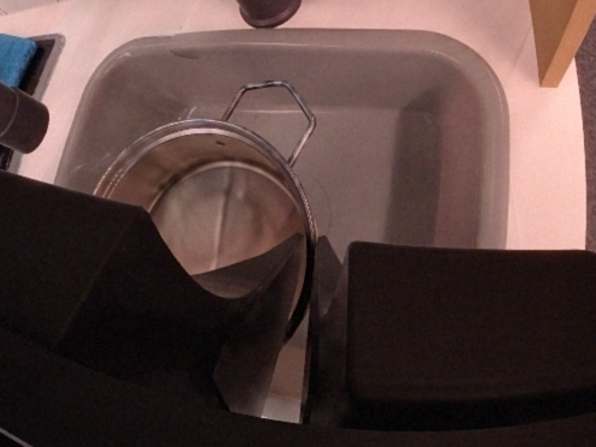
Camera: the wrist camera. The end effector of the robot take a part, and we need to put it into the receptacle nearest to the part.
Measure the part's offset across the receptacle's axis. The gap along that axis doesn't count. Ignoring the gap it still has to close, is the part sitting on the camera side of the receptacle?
Yes
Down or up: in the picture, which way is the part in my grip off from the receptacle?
down
